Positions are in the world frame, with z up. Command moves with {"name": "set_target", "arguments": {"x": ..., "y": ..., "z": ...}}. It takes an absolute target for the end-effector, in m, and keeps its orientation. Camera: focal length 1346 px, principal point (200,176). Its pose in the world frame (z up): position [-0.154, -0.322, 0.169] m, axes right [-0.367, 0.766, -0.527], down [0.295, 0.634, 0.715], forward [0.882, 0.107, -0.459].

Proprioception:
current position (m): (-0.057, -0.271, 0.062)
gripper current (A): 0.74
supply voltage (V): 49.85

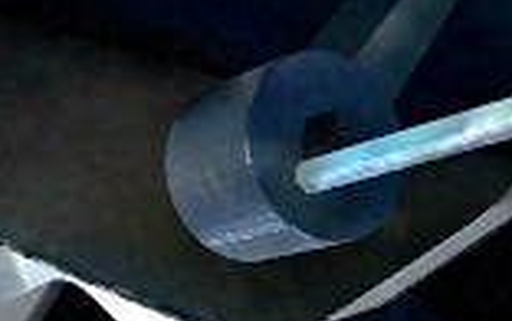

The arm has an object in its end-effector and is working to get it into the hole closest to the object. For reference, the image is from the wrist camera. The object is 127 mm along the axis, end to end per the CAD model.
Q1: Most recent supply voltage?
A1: 49.85 V

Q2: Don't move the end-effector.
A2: {"name": "set_target", "arguments": {"x": -0.057, "y": -0.271, "z": 0.062}}

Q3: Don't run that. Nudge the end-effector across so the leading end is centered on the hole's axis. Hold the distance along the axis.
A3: {"name": "set_target", "arguments": {"x": -0.057, "y": -0.271, "z": 0.055}}
